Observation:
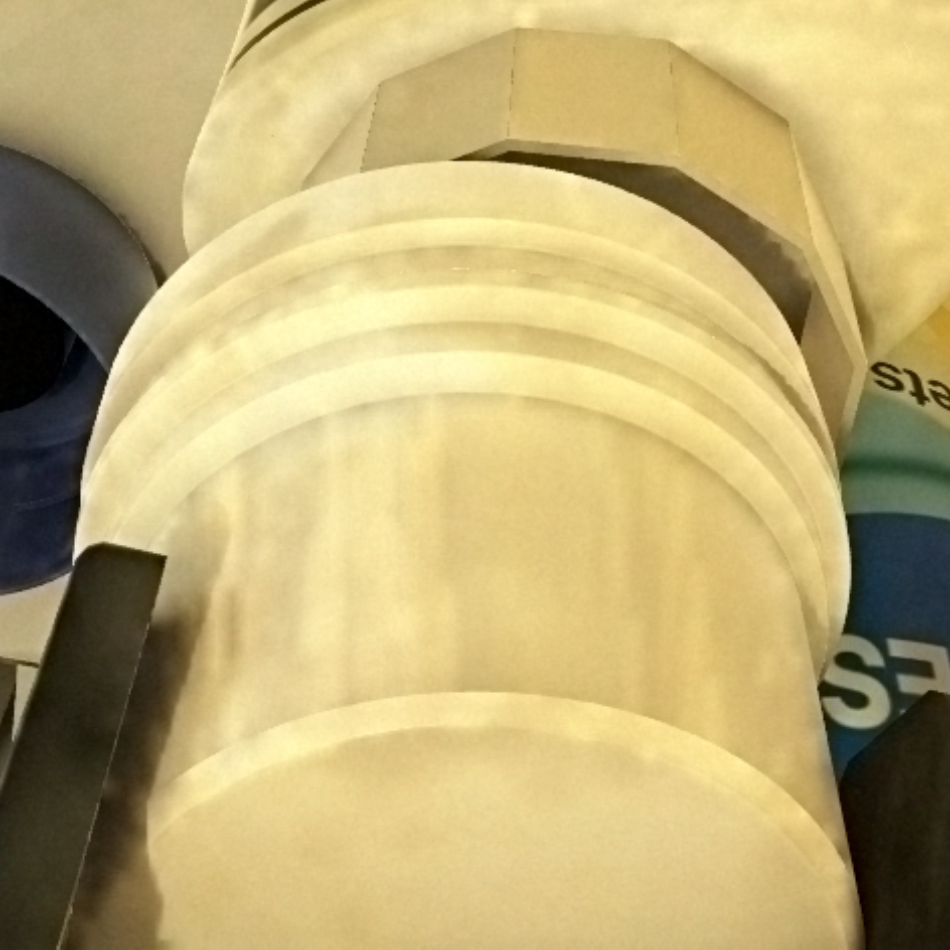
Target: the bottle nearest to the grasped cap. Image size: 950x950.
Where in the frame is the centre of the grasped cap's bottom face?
(457, 454)
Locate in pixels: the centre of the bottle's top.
(559, 398)
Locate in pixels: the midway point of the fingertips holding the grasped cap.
(532, 581)
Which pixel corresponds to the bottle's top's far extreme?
(539, 613)
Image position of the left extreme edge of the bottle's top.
(260, 375)
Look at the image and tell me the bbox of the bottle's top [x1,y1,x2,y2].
[266, 143, 862, 613]
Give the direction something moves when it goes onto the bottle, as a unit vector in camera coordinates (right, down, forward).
[0.08, -0.52, 0.85]
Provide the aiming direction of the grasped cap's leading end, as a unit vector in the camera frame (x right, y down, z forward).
[0.00, -0.48, 0.88]
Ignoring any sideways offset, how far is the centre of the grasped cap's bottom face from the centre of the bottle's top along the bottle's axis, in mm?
6.7 mm
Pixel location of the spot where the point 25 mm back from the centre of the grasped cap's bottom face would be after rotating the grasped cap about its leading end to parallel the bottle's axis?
(438, 632)
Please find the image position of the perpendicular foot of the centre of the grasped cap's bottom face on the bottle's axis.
(557, 439)
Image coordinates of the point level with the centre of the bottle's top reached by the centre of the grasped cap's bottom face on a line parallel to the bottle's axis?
(462, 413)
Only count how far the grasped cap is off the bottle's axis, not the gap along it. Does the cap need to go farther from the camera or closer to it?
Closer to the camera, by 3.1 mm.
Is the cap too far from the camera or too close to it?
Too far from the camera, by 3.1 mm.
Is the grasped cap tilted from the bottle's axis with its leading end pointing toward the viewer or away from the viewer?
Away
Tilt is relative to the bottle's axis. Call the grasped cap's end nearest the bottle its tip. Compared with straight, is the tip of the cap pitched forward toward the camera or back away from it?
The tip is pitched back away from the camera.
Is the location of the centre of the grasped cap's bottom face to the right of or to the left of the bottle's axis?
Left
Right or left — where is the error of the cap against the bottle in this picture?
Left
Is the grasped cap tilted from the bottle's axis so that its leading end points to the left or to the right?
Left
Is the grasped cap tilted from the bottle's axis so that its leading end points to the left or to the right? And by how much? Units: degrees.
4° left
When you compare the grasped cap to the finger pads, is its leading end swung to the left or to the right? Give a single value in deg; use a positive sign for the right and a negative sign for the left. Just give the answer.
0
